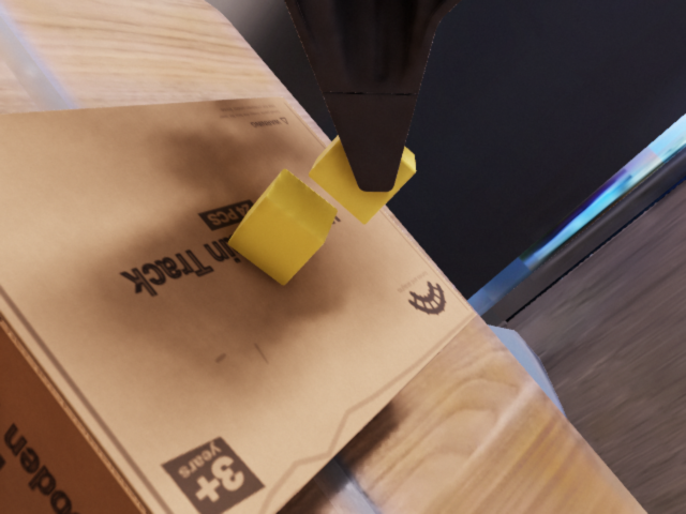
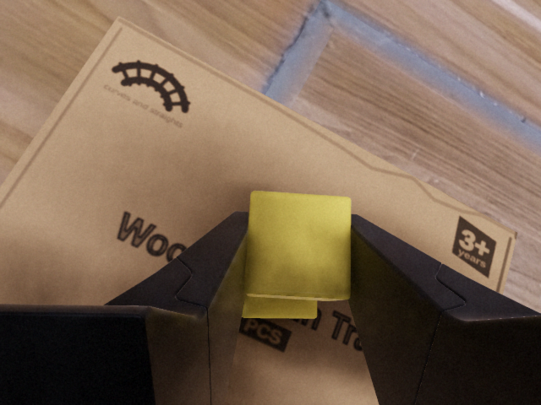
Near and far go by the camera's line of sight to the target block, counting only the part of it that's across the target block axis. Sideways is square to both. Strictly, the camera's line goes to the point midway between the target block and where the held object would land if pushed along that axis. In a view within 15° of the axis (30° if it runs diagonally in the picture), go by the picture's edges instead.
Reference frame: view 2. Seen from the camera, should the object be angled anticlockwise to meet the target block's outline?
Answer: Yes
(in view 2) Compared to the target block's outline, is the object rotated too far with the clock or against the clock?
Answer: with
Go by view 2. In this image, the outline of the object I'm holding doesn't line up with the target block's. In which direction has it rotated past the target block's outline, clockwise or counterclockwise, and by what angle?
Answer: Clockwise, 2°.
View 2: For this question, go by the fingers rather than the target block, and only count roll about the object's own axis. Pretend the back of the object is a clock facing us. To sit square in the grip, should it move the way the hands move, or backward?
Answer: It should move backward, 2°.
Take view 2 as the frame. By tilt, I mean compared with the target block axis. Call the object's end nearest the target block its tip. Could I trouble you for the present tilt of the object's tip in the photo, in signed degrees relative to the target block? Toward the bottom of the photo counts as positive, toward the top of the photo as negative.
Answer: +5°
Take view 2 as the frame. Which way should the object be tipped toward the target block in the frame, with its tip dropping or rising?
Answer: rising
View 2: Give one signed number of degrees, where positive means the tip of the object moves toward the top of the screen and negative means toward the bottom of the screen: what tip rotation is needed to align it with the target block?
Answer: 5
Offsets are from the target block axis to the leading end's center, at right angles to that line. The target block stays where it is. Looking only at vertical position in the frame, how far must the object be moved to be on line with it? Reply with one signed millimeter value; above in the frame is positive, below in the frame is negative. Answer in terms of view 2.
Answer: -6.5 mm
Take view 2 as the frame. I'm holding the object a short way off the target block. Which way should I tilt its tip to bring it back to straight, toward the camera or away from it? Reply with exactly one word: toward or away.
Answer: toward
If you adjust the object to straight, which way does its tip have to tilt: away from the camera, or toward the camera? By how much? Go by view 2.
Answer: Toward the camera, 12 degrees
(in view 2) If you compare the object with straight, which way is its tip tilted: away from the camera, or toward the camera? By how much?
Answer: Away from the camera, 12 degrees
